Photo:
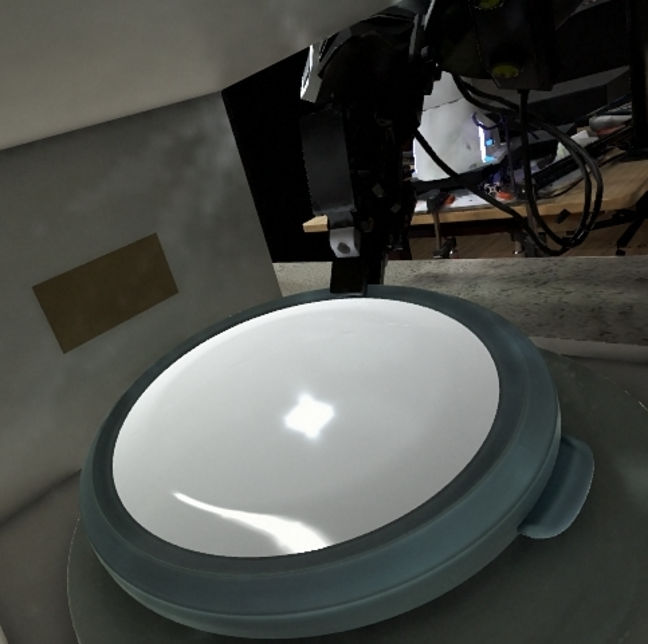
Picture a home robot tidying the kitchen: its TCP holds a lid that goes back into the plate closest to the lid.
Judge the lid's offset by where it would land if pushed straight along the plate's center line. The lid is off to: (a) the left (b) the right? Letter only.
a
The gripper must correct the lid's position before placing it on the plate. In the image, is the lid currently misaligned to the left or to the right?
To the left
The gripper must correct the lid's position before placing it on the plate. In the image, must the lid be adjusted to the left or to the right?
To the right
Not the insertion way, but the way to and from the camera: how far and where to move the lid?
6.1 mm closer to the camera
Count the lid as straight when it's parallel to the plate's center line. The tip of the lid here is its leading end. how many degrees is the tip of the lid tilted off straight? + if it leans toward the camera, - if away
-6°
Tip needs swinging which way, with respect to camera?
Toward the camera.
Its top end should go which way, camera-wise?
Away from the camera.
